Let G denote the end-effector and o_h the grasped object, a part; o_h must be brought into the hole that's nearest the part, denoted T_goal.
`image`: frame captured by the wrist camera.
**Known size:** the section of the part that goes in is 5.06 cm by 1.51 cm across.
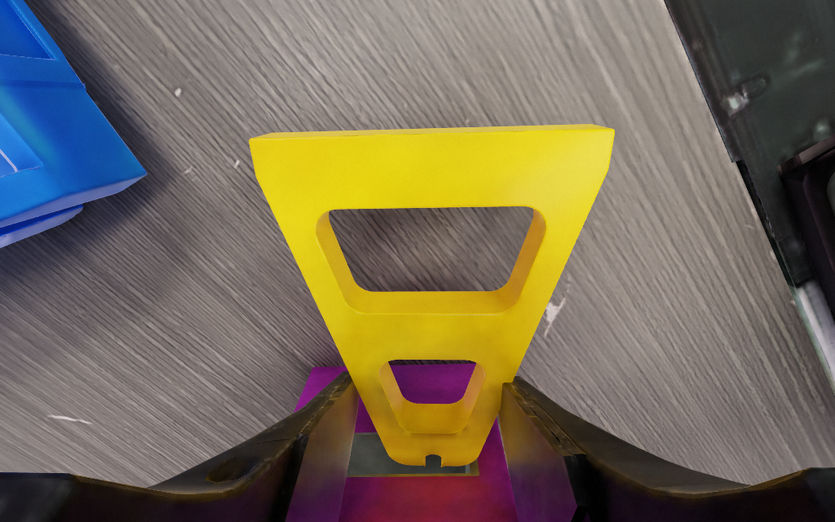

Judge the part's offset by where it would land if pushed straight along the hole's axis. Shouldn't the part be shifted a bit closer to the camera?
No

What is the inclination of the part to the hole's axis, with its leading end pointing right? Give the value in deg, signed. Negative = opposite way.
-0.9

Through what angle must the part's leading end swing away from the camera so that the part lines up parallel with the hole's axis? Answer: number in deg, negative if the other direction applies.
-1.3

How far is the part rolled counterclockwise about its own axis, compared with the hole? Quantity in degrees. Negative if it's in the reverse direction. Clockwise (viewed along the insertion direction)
-1.3

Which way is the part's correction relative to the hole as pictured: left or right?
Left

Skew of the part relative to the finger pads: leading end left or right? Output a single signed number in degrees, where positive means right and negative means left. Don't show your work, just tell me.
+0.4

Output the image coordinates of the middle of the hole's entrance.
[402, 452]

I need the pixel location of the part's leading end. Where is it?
[433, 450]

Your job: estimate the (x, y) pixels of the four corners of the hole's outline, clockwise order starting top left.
[341, 435], [465, 433], [470, 473], [331, 474]

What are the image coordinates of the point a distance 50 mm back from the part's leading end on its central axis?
[431, 351]

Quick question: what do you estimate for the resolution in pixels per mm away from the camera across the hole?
2.1

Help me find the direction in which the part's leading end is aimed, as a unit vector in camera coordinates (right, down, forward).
[0.03, 0.91, 0.41]

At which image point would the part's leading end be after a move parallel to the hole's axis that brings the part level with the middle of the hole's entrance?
[433, 453]

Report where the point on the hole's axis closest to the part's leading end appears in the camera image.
[401, 449]

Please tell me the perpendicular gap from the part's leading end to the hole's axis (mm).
13.1 mm
